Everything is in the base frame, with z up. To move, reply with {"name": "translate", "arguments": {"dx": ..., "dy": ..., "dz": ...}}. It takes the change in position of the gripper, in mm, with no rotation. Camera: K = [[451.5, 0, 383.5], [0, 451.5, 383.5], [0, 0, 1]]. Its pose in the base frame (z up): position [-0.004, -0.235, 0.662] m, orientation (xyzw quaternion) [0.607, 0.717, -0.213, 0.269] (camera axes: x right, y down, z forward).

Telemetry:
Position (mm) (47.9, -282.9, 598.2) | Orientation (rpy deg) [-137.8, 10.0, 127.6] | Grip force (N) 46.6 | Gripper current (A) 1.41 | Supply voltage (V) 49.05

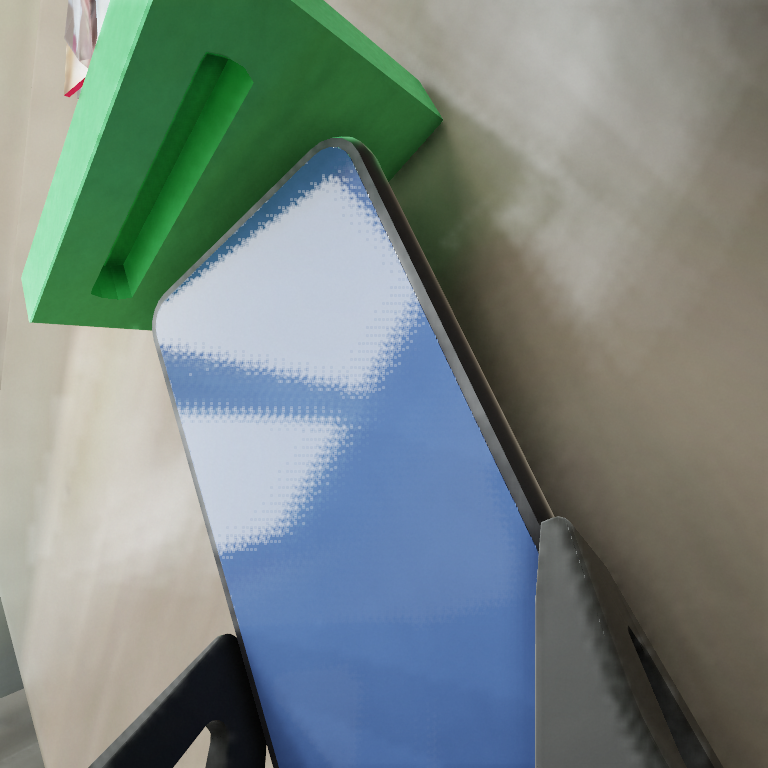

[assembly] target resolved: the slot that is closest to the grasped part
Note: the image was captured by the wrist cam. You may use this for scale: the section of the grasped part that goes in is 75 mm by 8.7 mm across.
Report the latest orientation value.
[-137.8, 10.0, 127.6]

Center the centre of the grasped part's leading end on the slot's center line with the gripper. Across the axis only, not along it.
{"name": "translate", "arguments": {"dx": 6.3, "dy": -7.7, "dz": 12.8}}
